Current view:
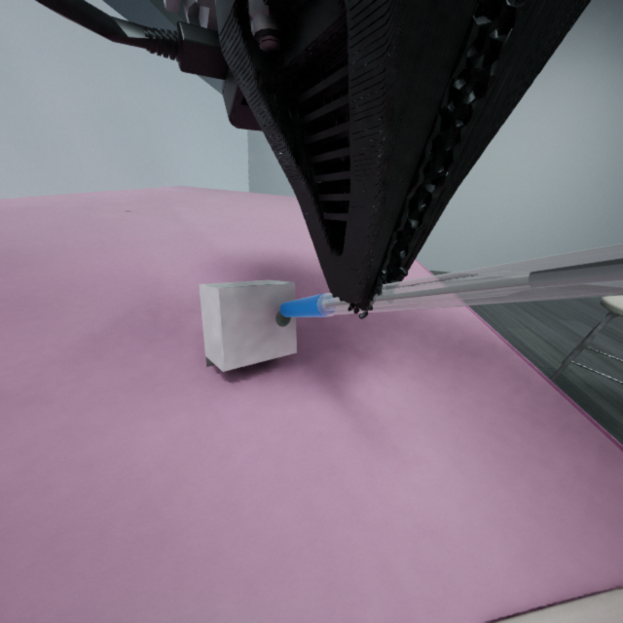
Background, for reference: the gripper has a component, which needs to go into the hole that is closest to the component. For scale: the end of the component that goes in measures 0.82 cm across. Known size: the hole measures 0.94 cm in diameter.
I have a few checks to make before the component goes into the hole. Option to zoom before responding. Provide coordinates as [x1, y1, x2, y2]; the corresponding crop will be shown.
[250, 270, 350, 370]
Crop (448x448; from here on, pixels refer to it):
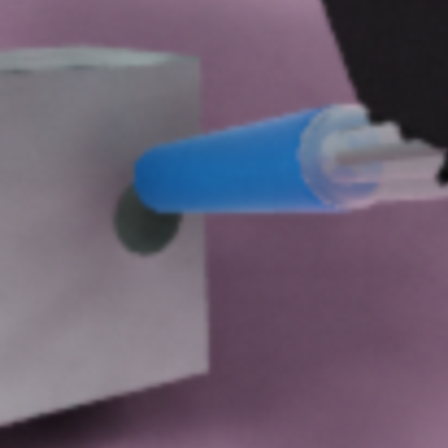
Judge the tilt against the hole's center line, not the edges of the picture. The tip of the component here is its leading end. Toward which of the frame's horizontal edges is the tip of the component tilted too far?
Toward the bottom edge
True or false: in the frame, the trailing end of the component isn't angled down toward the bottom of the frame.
True
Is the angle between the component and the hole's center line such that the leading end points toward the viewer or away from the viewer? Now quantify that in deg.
12.5° away
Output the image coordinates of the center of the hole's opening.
[148, 216]
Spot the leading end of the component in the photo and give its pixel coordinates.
[162, 179]
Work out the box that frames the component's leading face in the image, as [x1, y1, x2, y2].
[131, 145, 193, 212]
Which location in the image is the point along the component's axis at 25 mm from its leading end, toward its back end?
[259, 167]
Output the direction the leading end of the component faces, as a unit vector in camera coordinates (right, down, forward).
[-0.46, 0.04, 0.89]
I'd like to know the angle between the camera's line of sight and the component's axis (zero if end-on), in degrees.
22.3
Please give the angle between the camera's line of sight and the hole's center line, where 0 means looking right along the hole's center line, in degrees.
33.0
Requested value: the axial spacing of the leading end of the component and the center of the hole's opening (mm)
2.4
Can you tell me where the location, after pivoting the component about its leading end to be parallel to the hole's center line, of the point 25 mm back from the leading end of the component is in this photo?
[295, 212]
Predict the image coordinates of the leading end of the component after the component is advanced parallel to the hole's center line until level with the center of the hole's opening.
[151, 176]
